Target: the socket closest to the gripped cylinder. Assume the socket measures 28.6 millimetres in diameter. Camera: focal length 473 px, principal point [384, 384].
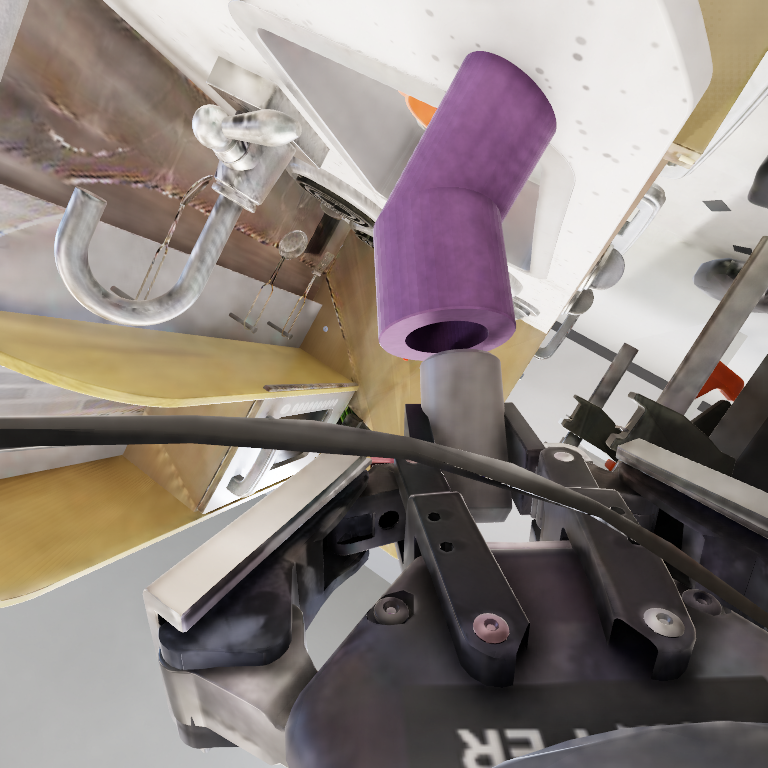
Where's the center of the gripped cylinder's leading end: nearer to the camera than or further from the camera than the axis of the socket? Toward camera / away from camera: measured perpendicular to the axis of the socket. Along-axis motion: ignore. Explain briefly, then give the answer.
Leading end at [459, 360], socket at [446, 338]
Gap along the axis ≈ 6.7 mm
Pushed straight in, it lands at [457, 342]
Its miss has a component of 5.1 px further from the camera
Scale that way ≈ 1.05 px/mm
Offset = 5.1 / 1.05 = 4.9 mm
=> Further

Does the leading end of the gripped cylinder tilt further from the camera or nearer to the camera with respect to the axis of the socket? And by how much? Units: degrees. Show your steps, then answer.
If it were straight, the gripped cylinder would be seen about 71° from end-on
It's seen about 72° from end-on
Its rear end leans 72 - 71 = 1° further from the camera, so its leading end points nearer to the camera
=> Nearer, 1°

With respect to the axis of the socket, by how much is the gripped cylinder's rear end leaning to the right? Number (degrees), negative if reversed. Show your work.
Leading end at [459, 360]
30 mm back along its center line: [464, 446]
If it were straight, that would be at [468, 445]
The difference has a component of 3.9 px to the left
At about 3.06 px/mm, that's 3.9 / 3.06 = 1.3 mm
Its rear end leans asin(1.3 / 30) = 2° that way, so its leading end points to the right
=> -2
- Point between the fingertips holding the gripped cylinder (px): [458, 423]
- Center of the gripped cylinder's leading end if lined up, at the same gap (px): [448, 356]
